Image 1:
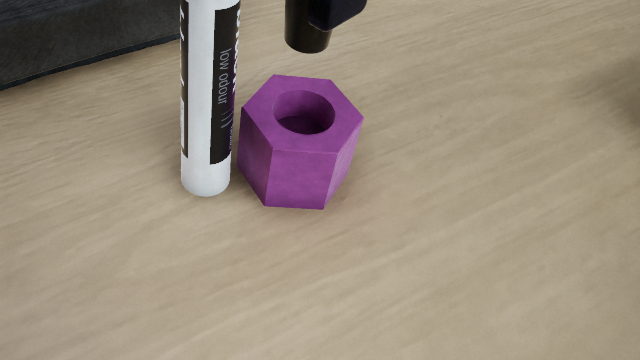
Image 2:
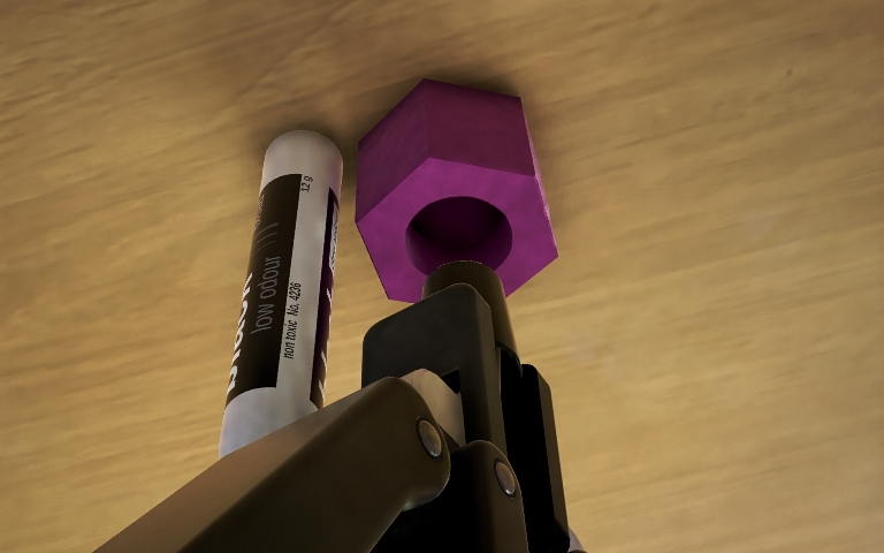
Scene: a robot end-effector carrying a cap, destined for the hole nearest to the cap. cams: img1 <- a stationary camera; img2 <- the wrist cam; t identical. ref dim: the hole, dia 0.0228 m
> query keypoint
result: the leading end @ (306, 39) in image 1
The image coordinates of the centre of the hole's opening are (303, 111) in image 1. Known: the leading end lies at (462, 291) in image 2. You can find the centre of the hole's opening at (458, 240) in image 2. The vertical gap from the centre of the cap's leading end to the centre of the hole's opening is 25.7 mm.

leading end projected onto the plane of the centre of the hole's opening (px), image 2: (455, 210)
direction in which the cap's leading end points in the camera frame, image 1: [-0.15, 0.64, 0.76]
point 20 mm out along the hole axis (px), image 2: (463, 302)
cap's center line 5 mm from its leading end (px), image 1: (308, 27)
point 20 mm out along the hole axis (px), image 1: (312, 68)
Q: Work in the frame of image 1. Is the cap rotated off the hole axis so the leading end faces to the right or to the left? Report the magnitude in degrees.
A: right, 0.5 degrees
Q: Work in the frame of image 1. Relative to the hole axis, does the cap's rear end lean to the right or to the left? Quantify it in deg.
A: left, 0.5 degrees
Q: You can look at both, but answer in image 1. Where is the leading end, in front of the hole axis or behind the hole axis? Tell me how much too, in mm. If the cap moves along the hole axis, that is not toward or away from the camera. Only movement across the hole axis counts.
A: behind, 7.0 mm
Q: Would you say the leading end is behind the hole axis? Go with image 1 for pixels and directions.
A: yes
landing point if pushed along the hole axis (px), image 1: (296, 96)
